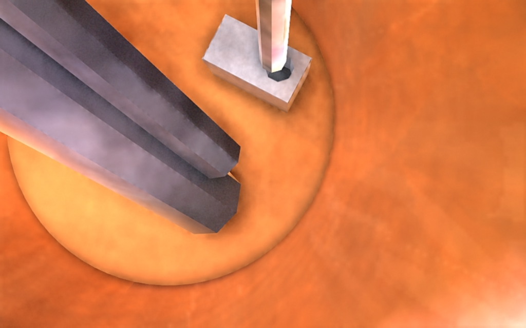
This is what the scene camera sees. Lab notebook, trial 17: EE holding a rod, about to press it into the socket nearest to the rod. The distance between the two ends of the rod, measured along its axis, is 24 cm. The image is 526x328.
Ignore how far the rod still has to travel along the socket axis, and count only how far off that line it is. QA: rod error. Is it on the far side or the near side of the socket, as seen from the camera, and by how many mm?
Far side, 2.6 mm
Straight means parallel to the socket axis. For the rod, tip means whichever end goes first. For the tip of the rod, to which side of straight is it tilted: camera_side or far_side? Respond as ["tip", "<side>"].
["tip", "camera_side"]
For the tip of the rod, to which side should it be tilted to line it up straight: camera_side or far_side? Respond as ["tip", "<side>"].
["tip", "far_side"]
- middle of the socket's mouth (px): [279, 67]
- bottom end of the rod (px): [272, 60]
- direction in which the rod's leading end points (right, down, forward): [0.05, 0.14, 0.99]
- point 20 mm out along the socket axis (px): [279, 50]
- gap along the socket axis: 1.6 mm
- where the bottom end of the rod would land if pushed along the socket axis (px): [273, 61]
